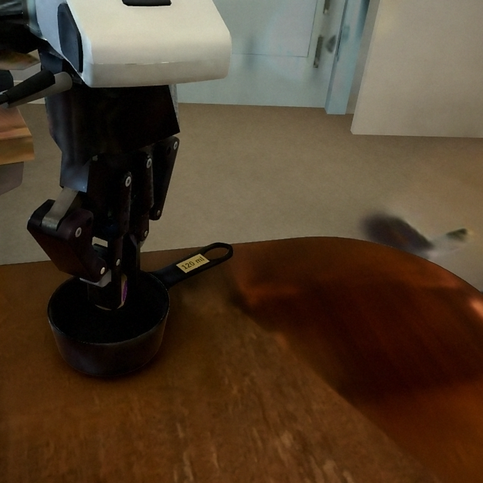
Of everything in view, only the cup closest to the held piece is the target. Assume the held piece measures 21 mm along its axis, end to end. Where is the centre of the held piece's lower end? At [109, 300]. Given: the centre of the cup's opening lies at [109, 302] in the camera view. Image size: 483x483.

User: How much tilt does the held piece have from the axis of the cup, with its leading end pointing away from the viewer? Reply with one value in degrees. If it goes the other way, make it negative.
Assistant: 1
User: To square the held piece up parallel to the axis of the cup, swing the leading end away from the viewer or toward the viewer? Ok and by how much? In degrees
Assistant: 1° toward
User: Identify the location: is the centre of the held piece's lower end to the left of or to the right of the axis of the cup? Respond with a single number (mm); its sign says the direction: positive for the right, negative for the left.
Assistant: 0
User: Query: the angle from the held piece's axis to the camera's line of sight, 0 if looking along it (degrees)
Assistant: 47
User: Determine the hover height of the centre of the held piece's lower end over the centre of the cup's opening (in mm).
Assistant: 2
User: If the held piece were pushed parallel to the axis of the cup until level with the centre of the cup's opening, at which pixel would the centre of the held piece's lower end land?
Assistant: [109, 302]
